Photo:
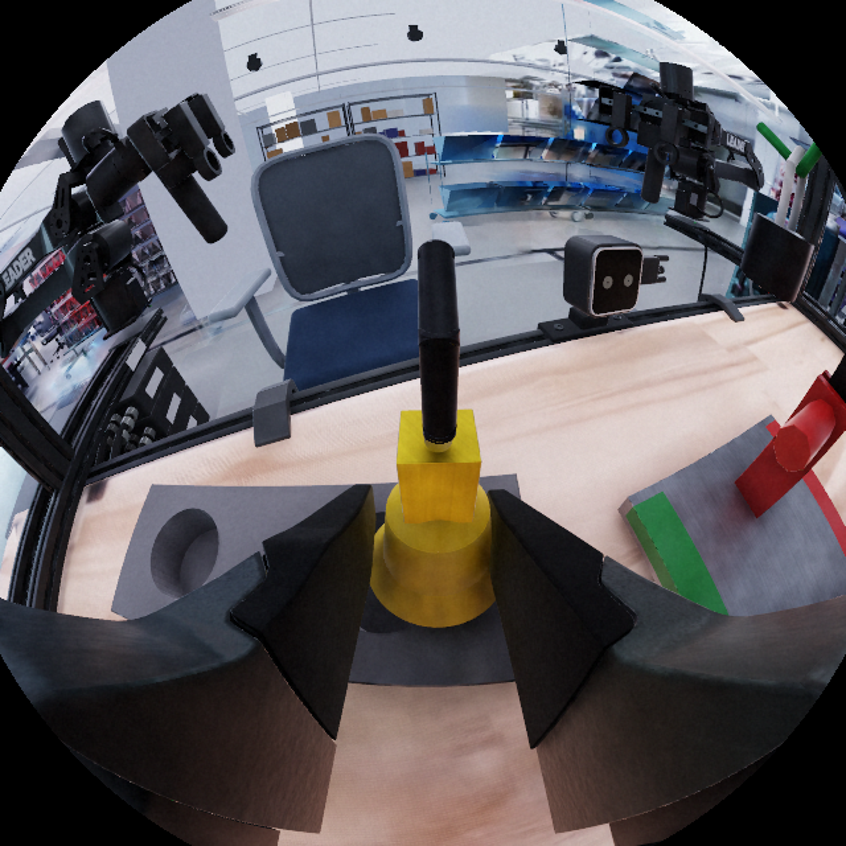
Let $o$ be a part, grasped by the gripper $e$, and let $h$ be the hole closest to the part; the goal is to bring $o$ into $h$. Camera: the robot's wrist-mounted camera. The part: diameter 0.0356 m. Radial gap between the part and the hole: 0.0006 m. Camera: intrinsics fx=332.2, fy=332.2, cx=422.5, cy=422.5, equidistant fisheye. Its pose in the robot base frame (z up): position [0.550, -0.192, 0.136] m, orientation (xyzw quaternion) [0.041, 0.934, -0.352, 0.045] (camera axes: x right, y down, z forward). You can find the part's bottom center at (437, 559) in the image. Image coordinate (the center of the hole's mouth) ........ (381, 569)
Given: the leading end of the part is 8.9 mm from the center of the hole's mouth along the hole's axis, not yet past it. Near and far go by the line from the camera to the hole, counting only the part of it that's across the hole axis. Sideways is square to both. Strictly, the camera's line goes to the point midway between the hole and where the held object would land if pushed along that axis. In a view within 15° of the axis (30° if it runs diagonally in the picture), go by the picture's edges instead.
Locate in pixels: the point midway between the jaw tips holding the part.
(437, 515)
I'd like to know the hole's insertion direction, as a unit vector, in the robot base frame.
[0.00, 0.00, -1.00]
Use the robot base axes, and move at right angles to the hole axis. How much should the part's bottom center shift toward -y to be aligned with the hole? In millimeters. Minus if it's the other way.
1
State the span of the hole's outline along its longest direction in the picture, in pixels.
128
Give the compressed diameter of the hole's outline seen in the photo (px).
120
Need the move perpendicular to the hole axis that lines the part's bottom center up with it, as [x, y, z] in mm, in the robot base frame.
[16.2, -1.0, 0.0]
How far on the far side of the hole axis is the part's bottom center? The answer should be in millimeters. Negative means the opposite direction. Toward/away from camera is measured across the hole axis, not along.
-8
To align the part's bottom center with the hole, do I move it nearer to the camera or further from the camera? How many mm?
8 mm further
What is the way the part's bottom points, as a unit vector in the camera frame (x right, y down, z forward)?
[0.03, 0.76, 0.65]
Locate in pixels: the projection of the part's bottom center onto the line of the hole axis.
(374, 560)
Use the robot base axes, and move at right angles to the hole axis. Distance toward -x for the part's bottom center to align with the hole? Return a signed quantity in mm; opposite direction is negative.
-16
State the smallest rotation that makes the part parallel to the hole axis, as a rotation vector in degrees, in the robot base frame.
[-8, 5, 0]
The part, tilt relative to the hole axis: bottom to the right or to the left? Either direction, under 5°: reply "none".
left
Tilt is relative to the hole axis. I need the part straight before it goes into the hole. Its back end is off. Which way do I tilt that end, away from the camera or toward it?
Toward the camera.
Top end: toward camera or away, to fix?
toward
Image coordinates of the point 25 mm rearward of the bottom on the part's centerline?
(437, 503)
